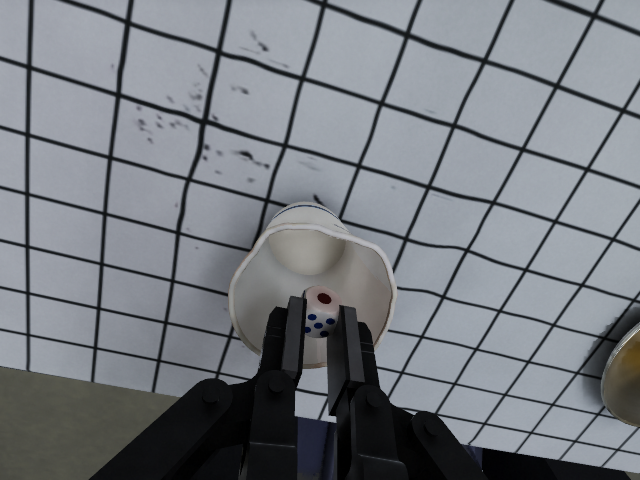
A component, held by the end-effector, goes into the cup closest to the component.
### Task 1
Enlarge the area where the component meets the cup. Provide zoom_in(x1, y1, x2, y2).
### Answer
zoom_in(190, 110, 550, 470)
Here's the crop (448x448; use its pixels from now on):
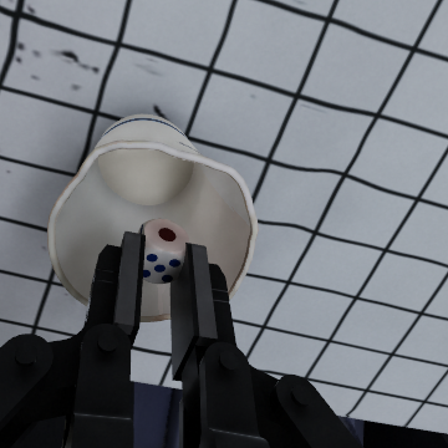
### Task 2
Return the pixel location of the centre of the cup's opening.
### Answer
(157, 240)
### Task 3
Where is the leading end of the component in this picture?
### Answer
(160, 234)
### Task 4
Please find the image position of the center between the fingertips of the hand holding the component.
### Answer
(158, 272)
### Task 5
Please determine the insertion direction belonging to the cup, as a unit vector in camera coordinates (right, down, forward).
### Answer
[-0.04, -0.41, 0.91]
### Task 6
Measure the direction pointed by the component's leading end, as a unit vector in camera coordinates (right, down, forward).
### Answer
[0.01, -0.56, 0.83]
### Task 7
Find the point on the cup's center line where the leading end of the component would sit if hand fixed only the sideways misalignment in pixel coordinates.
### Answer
(157, 244)
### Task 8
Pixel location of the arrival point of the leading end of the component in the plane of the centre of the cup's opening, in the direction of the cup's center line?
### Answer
(160, 230)
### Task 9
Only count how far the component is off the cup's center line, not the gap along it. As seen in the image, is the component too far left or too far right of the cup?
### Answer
Too far right
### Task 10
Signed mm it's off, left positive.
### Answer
-1.2 mm
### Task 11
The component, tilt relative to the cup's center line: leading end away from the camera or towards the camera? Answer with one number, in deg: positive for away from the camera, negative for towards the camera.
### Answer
-10.0
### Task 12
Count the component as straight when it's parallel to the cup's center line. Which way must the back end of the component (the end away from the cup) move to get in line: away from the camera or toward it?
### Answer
Toward it
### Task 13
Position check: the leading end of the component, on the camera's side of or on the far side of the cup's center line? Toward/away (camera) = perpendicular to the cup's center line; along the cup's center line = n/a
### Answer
Camera's side
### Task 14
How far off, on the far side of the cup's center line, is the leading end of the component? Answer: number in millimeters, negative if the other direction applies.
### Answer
-4.0
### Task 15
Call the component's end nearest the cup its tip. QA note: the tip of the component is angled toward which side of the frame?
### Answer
Right
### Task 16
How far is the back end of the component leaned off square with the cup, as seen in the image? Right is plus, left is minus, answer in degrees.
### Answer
-3.4°
